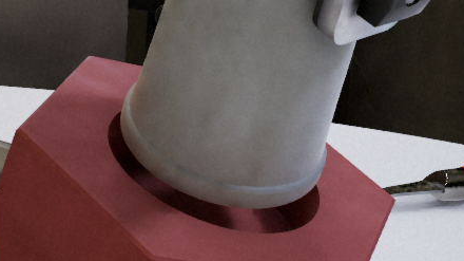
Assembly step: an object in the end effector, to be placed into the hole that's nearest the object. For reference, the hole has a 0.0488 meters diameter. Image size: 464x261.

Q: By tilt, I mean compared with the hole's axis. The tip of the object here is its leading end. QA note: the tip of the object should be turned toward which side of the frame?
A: Left
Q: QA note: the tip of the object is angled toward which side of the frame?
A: Right
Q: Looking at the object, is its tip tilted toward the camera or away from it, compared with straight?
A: away
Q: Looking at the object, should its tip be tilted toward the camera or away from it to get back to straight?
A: toward
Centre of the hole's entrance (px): [215, 164]
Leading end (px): [220, 145]
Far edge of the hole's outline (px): [234, 117]
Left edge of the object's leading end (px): [122, 110]
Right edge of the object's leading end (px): [318, 180]
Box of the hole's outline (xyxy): [107, 101, 319, 233]
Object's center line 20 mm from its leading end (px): [245, 69]
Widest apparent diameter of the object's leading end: 208 px
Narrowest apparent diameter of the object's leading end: 116 px
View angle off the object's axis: 56°
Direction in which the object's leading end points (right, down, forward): [-0.25, 0.78, 0.58]
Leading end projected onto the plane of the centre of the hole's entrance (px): [213, 161]
